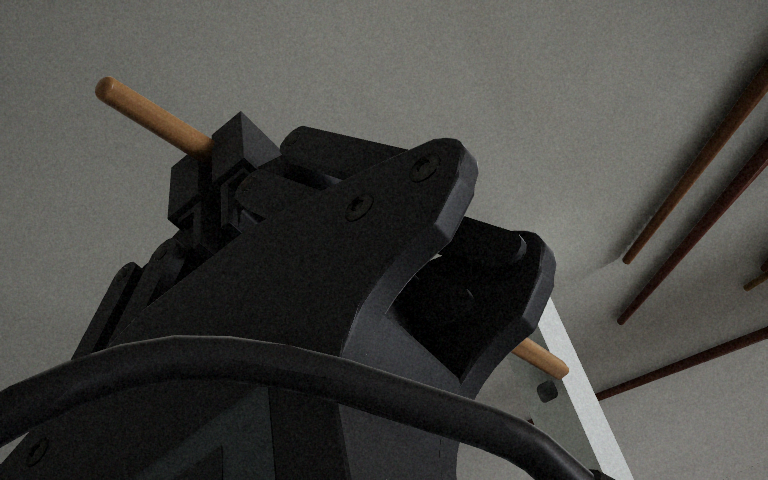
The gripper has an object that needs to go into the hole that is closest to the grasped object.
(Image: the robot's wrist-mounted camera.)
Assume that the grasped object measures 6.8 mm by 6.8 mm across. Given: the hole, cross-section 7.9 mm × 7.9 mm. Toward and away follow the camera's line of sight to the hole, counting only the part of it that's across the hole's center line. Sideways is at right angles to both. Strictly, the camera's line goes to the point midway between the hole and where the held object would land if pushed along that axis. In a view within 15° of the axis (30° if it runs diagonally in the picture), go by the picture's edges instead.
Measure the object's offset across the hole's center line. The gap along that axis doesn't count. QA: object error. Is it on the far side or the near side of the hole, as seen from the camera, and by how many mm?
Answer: Near side, 2.0 mm
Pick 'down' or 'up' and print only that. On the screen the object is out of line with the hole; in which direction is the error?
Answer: up
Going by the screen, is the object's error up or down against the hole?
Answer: The error is up on the screen.
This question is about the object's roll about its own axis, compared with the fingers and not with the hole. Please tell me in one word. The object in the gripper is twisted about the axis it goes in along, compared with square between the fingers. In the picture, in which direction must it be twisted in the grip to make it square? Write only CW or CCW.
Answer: CW
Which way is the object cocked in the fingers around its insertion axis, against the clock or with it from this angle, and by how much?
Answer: Against the clock, 6°
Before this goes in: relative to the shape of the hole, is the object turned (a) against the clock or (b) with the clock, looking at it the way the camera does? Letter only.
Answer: a
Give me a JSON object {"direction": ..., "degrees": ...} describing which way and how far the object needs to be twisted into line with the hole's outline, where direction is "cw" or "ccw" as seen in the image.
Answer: {"direction": "cw", "degrees": 13}
